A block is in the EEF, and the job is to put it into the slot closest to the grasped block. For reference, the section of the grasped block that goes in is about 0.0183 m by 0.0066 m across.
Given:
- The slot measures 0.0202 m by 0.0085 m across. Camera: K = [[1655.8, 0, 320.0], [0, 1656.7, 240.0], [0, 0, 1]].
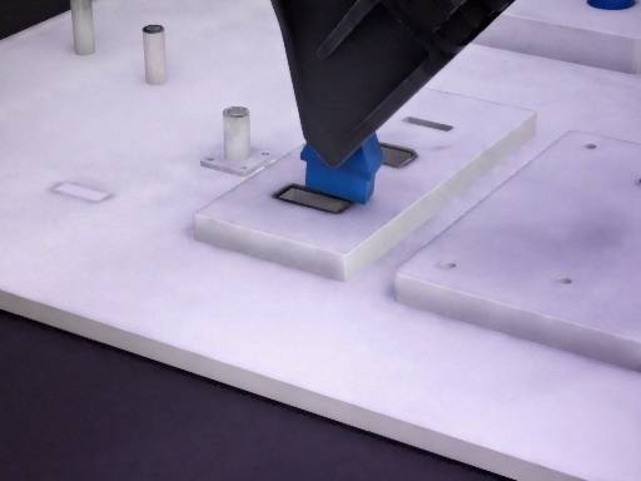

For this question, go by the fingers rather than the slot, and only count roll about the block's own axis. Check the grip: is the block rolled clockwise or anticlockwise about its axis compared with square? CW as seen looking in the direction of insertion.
Anticlockwise
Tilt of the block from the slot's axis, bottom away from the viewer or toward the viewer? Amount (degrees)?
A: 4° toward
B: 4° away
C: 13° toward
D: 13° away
D
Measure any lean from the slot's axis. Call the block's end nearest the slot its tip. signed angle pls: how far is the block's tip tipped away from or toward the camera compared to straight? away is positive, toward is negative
+13°
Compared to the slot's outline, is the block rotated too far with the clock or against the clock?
against
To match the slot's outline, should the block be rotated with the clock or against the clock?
with
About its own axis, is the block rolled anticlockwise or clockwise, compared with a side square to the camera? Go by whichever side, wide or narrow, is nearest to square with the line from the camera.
Clockwise
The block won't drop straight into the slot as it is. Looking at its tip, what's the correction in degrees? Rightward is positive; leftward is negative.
+4°
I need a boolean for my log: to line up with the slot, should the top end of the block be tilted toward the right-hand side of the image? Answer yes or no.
no
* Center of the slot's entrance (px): (313, 198)
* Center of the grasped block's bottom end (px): (339, 189)
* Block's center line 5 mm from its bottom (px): (340, 175)
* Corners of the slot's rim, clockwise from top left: (275, 196), (291, 185), (352, 200), (336, 212)
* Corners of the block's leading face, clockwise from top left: (314, 173), (373, 192), (364, 205), (304, 186)
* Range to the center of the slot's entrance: 46.7 cm
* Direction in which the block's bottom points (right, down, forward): [-0.06, 0.77, 0.64]
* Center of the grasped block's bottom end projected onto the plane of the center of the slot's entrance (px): (339, 200)
